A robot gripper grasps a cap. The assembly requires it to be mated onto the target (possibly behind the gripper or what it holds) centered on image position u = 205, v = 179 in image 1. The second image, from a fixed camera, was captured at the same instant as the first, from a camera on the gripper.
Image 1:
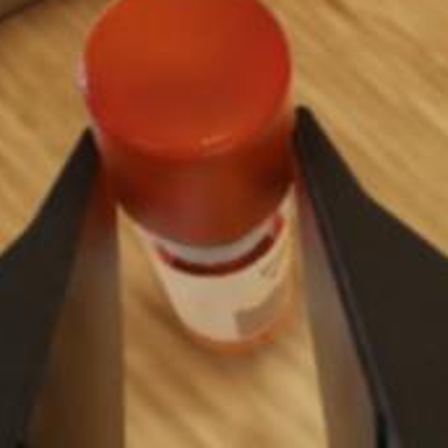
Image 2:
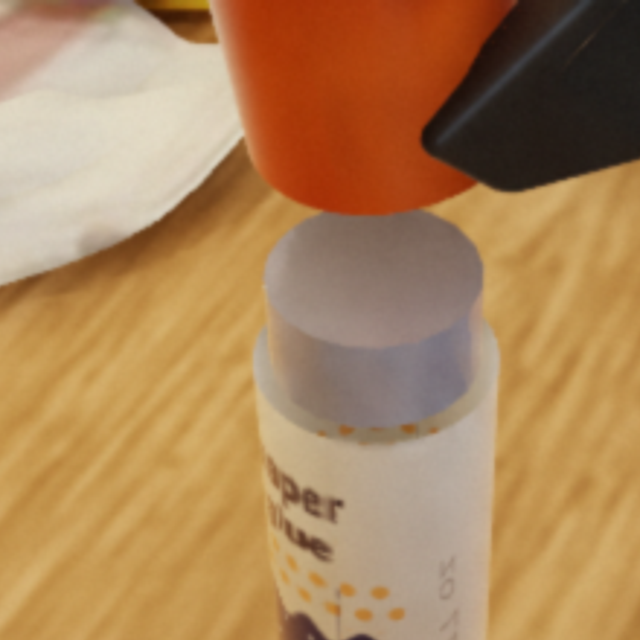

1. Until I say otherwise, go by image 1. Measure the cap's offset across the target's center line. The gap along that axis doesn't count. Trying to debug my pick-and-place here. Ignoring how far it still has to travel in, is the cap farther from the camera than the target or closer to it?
Closer
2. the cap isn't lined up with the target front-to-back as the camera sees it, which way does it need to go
back, away from the camera
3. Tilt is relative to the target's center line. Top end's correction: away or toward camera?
toward
